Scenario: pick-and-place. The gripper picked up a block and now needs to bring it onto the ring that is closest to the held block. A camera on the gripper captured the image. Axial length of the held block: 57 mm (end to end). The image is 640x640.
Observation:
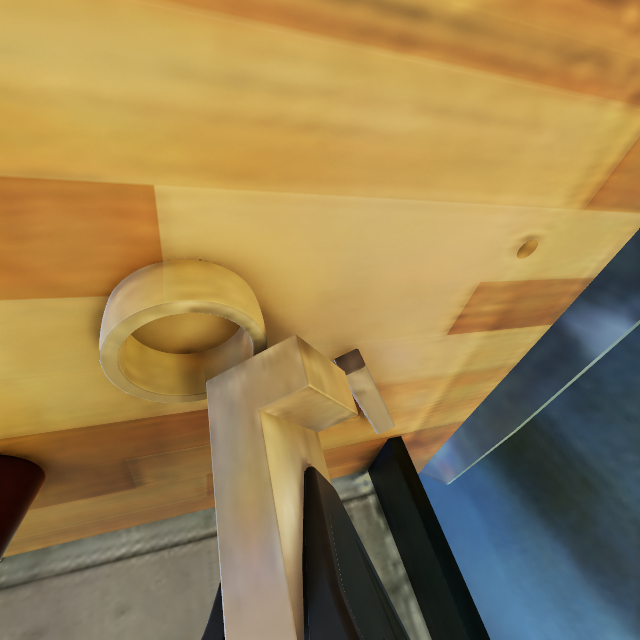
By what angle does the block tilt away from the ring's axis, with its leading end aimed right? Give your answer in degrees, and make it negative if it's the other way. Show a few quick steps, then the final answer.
Leading end at [280, 375]
30 mm back along its center line: [303, 484]
If it were straight, that would be at [308, 478]
The difference has a component of 4.6 px left
At about 4.24 px/mm, that's 4.6 / 4.24 = 1.1 mm
Its tail end leans asin(1.1 / 30) = 2° that way, so its leading end points right
So: 2
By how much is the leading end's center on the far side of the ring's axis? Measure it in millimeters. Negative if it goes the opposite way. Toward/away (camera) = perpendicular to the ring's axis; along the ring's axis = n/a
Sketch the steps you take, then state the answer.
Leading end at [280, 375], ring at [190, 359]
Gap along the axis ≈ 3.8 mm
Pushed straight on, it lands at [277, 365]
Its miss has a component of 22.5 px away from the camera
Scale that way ≈ 2.23 px/mm
Offset = 22.5 / 2.23 = 10.1 mm
So: 10.1
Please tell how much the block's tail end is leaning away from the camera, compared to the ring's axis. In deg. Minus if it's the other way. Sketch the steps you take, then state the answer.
Leading end at [280, 375]
30 mm back along its center line: [303, 484]
If it were straight, that would be at [308, 478]
The difference has a component of 5.5 px away from the camera
At about 1.56 px/mm, that's 5.5 / 1.56 = 3.5 mm
Its tail end leans asin(3.5 / 30) = 7° that way, so its leading end points toward the camera
So: 7
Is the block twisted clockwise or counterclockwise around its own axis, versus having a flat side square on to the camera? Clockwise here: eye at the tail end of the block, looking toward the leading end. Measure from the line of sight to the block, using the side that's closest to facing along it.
counterclockwise
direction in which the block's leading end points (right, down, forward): [-0.25, -0.78, 0.57]
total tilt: 7 deg
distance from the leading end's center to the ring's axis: 24.8 mm
